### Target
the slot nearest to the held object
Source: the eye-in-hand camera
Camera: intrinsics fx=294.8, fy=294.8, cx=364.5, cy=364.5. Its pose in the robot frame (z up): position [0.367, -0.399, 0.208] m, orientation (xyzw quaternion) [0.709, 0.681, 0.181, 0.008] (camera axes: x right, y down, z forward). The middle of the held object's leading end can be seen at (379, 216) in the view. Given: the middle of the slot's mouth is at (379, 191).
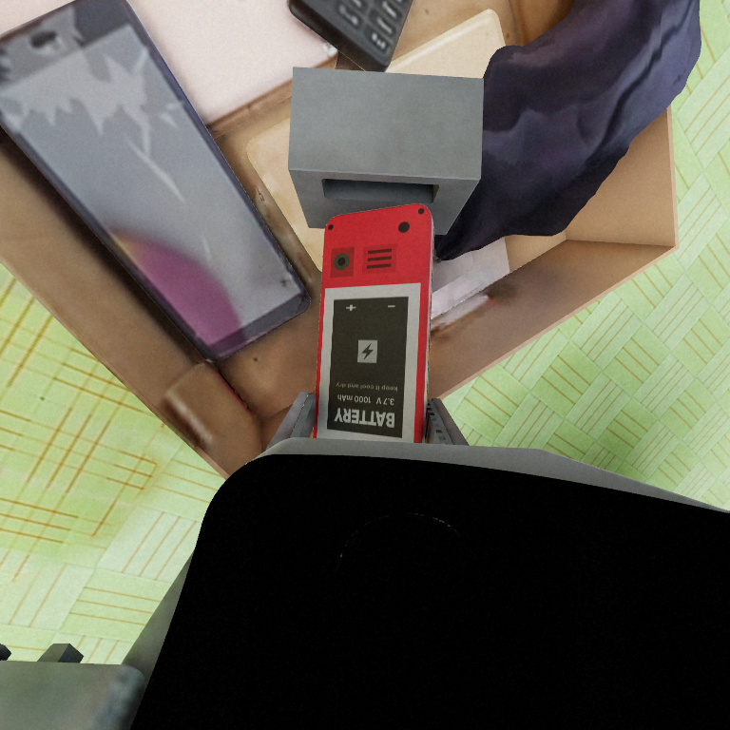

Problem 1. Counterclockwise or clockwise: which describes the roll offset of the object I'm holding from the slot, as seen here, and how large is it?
Counterclockwise, 21°.
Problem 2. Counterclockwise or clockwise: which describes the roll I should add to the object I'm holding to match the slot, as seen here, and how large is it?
Clockwise, 21°.
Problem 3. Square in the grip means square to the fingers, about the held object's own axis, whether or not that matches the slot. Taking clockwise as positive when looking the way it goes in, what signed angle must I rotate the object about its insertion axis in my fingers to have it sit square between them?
20°
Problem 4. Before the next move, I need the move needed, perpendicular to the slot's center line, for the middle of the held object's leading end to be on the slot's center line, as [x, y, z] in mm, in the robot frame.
[-1.3, -1.2, 3.8]
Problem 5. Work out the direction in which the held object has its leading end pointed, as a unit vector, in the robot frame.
[-0.95, 0.13, -0.28]
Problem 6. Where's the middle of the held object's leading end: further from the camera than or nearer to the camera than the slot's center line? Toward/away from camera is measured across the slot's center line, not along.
Further
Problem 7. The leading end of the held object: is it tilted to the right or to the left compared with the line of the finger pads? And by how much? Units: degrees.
0°
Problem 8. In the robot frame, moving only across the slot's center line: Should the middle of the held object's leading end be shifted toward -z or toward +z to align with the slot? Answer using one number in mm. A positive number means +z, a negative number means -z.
3.8
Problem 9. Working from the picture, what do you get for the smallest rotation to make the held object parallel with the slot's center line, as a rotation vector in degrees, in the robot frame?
[0, 0, 1]
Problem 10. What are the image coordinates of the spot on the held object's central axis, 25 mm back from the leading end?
(376, 273)
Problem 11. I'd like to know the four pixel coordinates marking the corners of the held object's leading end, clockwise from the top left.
(329, 214), (424, 200), (429, 217), (341, 228)
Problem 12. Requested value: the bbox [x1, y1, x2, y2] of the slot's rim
[320, 178, 440, 204]
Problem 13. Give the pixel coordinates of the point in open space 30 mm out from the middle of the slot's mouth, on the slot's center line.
(376, 263)
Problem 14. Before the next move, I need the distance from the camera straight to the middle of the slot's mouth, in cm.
14.1 cm
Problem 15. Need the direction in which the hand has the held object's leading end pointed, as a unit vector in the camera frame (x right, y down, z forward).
[0.05, -1.00, 0.04]
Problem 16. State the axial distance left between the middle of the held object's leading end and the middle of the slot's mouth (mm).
7.8
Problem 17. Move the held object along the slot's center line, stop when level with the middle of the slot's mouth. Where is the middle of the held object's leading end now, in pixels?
(379, 198)
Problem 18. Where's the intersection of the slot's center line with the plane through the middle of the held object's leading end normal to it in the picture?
(379, 210)
